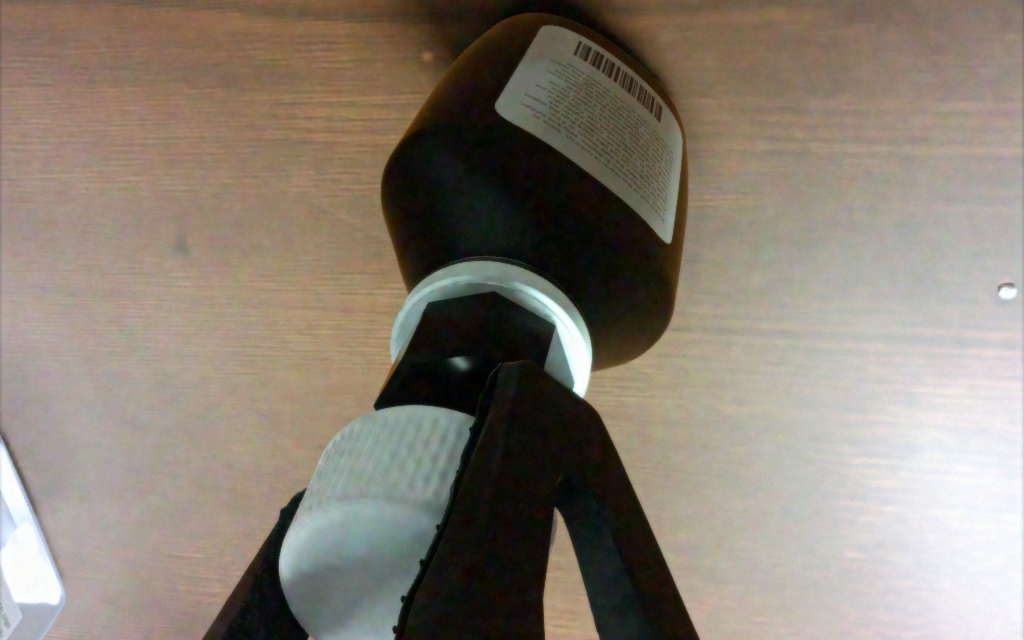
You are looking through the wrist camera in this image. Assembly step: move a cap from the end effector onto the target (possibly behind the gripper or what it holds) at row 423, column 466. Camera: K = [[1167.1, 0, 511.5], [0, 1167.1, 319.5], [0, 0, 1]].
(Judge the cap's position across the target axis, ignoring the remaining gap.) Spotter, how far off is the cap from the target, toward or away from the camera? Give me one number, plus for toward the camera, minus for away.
-2.8 mm
